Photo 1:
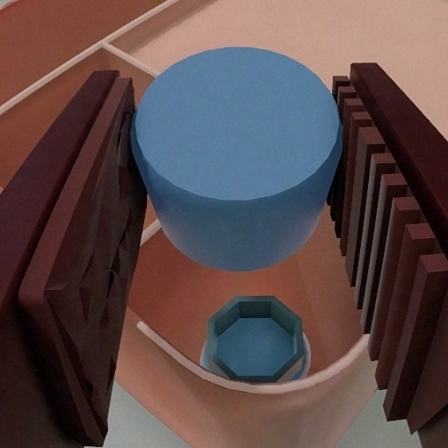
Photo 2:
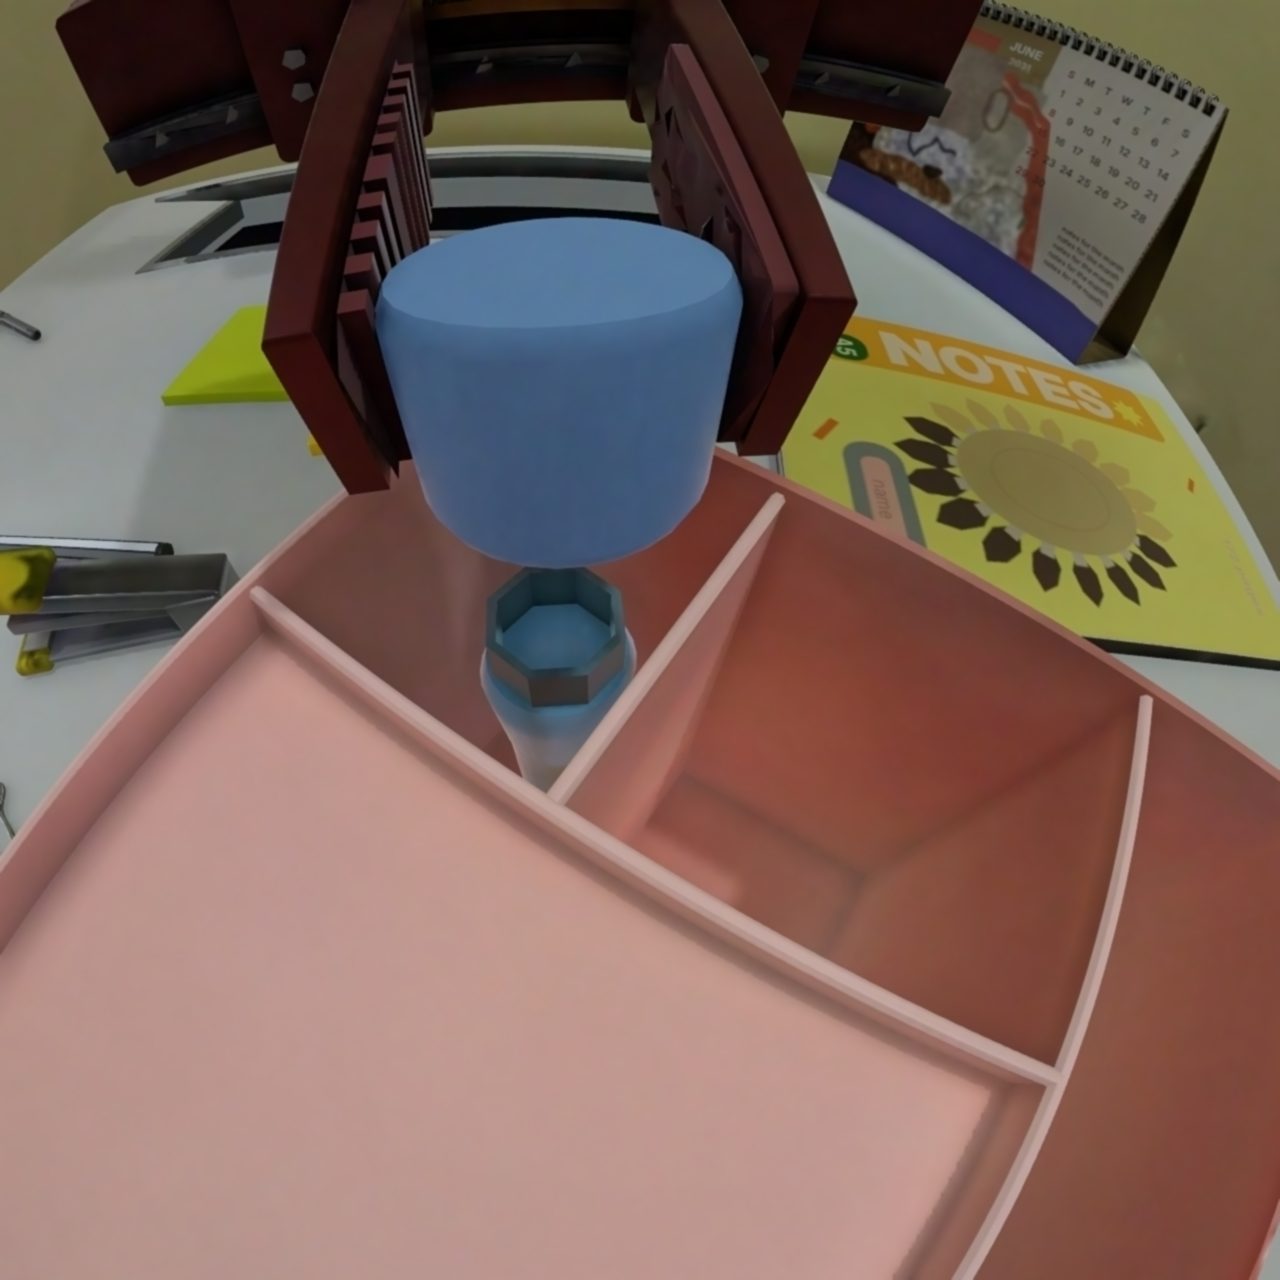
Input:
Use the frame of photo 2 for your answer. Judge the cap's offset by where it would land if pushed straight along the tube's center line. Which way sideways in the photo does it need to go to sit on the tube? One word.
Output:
left

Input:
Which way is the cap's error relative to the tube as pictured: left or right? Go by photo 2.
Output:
Right

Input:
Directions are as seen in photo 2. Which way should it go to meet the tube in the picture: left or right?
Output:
Left

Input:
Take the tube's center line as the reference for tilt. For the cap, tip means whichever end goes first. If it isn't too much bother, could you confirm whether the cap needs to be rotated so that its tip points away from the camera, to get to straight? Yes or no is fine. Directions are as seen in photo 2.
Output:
Yes

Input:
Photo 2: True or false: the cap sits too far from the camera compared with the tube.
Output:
False

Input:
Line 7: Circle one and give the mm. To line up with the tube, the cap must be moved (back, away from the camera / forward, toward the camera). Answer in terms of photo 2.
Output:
Back, away from the camera, 8.2 mm

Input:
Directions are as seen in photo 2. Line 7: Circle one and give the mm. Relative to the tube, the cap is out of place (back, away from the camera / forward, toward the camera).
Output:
Forward, toward the camera, 8.2 mm
